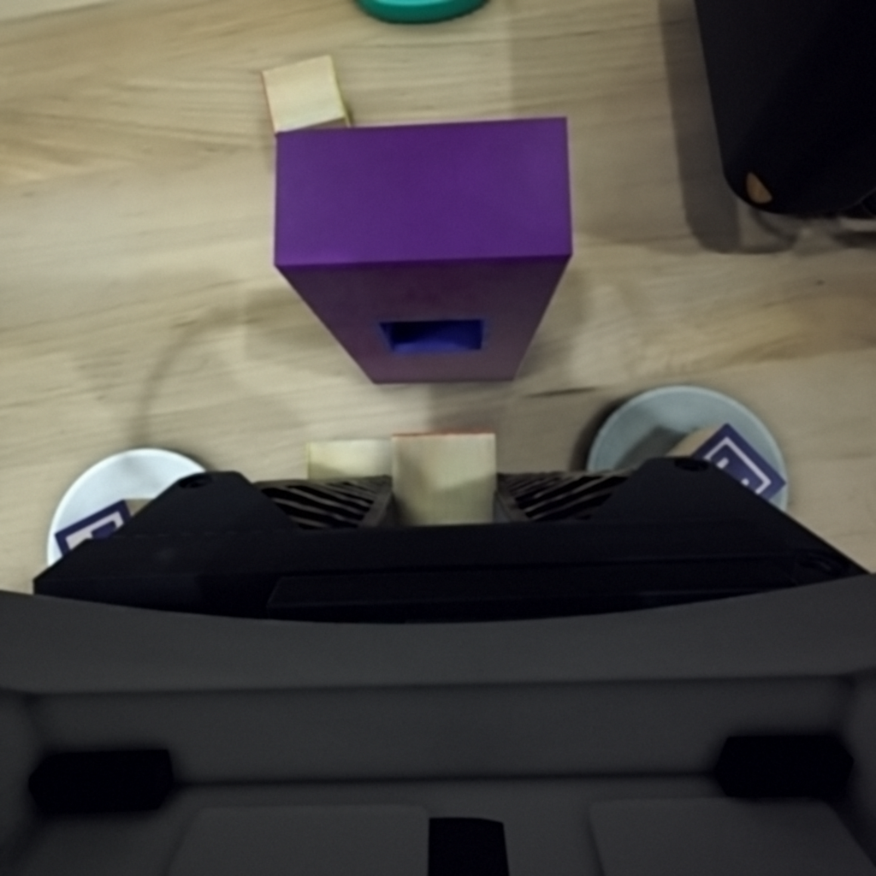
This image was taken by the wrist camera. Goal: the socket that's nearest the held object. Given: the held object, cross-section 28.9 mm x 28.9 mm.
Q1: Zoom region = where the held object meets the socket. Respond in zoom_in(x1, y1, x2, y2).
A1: zoom_in(280, 260, 590, 570)
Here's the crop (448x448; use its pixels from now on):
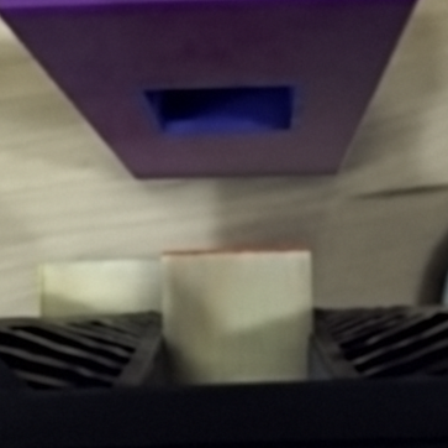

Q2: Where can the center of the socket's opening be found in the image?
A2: (223, 111)

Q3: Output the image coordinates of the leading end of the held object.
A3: (235, 255)

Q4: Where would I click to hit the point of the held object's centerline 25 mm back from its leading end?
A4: (239, 373)

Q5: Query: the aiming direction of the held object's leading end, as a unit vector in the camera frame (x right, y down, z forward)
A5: [-0.03, -1.00, 0.09]

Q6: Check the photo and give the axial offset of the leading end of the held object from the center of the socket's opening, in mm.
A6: 30.7 mm

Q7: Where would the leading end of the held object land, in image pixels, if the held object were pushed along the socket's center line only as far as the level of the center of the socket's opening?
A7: (233, 116)

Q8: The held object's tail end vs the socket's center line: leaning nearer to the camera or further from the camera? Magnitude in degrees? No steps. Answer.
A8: Further, 1°

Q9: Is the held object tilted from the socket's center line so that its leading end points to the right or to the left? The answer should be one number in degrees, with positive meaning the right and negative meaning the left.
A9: -1

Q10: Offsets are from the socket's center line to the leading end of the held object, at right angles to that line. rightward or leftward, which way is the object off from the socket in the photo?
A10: rightward

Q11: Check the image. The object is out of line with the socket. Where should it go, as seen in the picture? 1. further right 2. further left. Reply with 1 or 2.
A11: 2

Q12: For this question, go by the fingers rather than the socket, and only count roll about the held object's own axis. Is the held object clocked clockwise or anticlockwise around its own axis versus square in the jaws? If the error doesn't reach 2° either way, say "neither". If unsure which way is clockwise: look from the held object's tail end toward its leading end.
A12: neither

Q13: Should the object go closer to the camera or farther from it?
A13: Closer
